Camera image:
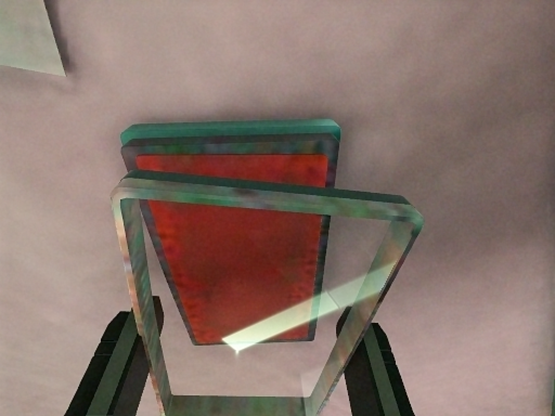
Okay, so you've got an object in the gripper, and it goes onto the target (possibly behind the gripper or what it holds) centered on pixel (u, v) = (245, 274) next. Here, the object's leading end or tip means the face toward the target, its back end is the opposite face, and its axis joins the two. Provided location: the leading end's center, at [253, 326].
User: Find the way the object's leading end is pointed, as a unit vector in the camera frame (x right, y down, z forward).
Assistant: [-0.06, -0.54, 0.84]
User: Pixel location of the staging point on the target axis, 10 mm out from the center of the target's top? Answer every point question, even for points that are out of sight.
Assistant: [244, 293]
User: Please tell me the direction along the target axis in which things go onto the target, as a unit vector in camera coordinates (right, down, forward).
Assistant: [-0.05, -0.57, 0.82]
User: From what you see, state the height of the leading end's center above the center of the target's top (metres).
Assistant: 0.021 m
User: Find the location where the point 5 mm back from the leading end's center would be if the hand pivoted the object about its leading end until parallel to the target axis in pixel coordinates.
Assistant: [253, 339]
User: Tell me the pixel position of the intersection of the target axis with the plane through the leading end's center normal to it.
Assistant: [242, 318]
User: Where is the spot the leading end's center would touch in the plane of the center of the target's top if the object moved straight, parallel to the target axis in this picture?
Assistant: [254, 283]
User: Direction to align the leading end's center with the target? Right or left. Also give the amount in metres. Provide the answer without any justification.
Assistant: left, 0.004 m
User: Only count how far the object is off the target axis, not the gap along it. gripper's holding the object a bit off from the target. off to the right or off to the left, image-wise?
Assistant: to the right
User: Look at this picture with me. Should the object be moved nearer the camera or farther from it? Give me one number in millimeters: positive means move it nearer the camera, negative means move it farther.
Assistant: +6 mm
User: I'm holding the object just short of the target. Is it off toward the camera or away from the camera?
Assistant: It's off away from the camera.
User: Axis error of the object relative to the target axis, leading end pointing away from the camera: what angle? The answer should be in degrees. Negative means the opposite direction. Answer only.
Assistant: 2
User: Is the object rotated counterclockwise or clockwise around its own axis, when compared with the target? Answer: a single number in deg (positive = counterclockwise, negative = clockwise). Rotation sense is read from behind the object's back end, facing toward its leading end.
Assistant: -8
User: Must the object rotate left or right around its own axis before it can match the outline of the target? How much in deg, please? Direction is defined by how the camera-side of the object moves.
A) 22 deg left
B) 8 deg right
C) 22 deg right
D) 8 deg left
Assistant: D
